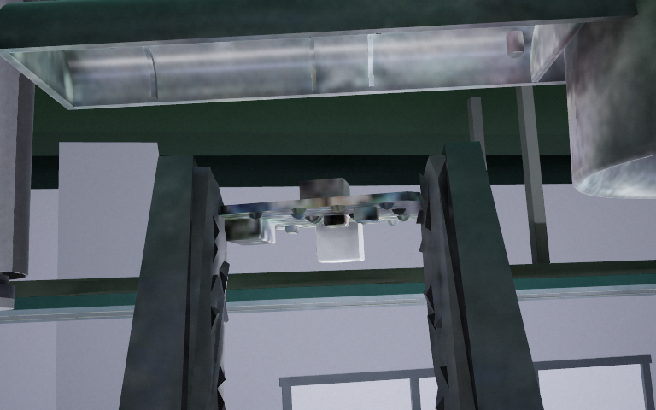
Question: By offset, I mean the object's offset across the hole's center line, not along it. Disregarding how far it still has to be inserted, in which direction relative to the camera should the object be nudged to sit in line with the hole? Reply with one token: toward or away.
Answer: away
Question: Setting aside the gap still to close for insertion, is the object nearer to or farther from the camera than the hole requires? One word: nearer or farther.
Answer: nearer
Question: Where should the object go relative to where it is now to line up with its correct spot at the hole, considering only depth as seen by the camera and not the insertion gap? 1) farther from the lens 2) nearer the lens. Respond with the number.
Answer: 1
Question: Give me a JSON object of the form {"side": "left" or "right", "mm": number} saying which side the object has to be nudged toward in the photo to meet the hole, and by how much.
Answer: {"side": "left", "mm": 3}
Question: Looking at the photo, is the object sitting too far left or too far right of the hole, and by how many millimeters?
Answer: Too far right, 3 mm
